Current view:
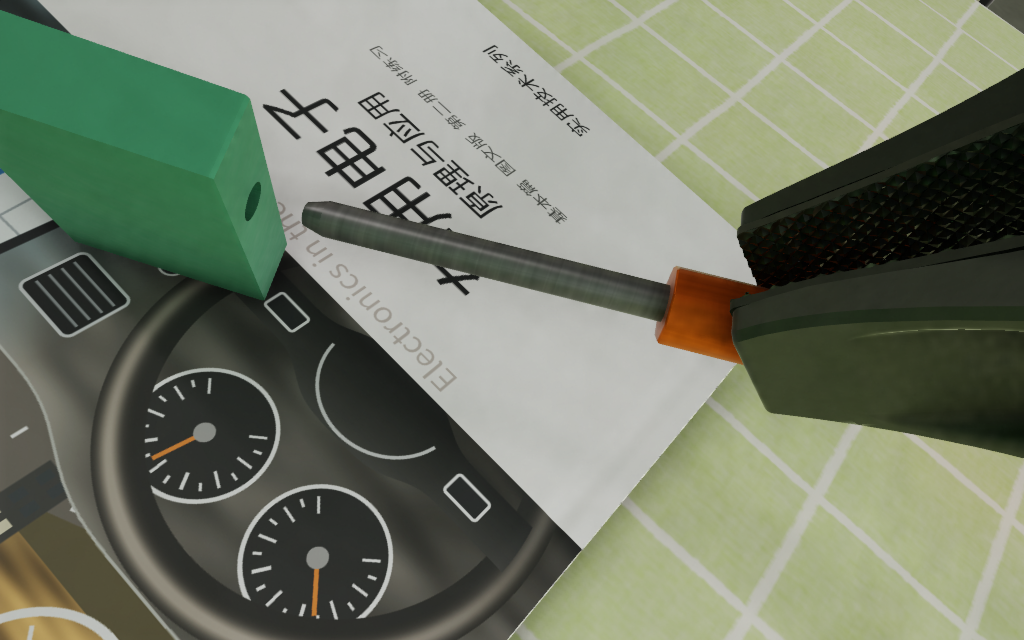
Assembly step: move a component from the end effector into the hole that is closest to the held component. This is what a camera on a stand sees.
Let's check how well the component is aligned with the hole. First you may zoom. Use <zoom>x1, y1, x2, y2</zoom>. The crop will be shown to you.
<zoom>180, 70, 480, 370</zoom>
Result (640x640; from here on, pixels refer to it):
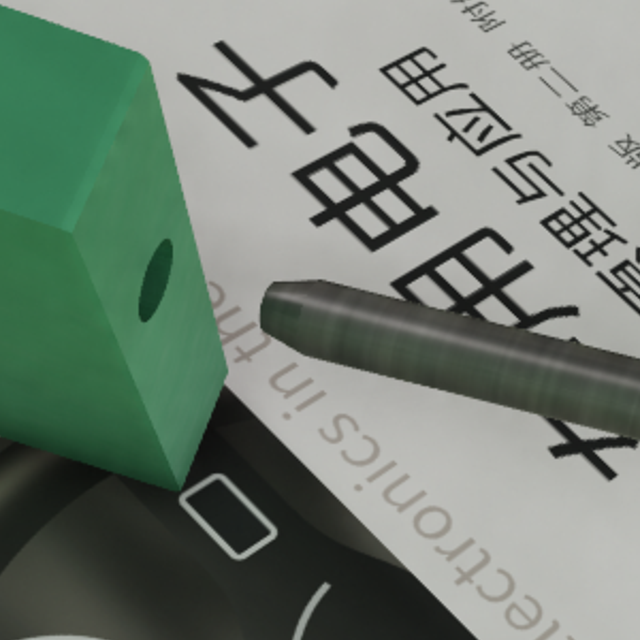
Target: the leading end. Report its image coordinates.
(270, 307)
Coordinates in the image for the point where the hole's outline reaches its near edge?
(144, 276)
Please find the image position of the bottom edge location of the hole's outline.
(143, 322)
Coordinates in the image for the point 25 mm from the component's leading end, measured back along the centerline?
(582, 385)
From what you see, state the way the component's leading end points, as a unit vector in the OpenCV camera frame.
[-0.97, -0.25, 0.08]
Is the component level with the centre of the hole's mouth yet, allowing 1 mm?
No
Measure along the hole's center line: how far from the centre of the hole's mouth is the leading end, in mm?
9.1 mm
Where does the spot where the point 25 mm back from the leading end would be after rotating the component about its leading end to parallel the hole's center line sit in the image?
(581, 409)
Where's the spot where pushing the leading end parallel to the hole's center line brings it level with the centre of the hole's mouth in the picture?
(153, 268)
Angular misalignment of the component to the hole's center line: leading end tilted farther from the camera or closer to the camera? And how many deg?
Farther, 11 deg
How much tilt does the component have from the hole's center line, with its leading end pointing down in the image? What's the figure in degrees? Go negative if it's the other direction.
+4
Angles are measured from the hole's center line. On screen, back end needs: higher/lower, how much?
Lower, 4°
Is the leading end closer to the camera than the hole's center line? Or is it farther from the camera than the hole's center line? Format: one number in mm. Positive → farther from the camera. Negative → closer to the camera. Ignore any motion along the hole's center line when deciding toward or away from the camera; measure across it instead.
-1.5
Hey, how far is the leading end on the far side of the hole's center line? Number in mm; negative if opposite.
-1.5
